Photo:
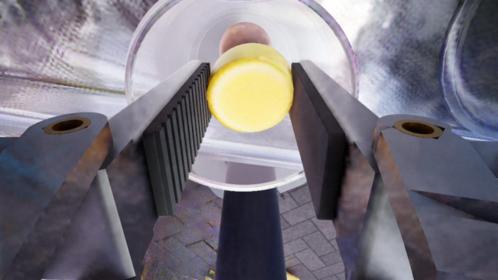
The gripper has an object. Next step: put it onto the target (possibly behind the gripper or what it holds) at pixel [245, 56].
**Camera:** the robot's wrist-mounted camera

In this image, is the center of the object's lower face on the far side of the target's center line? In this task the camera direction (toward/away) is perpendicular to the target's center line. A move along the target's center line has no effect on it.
yes
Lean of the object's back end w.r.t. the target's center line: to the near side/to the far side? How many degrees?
7° to the far side
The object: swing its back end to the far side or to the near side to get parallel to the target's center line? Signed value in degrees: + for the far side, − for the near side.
-7
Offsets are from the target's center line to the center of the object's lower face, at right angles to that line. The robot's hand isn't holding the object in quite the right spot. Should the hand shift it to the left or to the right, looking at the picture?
It should shift it to the left.
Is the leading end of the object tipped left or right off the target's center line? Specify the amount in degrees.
0°
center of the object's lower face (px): [250, 80]
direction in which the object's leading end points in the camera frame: [0.01, -0.66, 0.75]
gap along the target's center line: 0.0167 m
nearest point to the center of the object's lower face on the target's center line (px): [244, 69]
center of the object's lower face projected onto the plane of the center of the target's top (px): [250, 66]
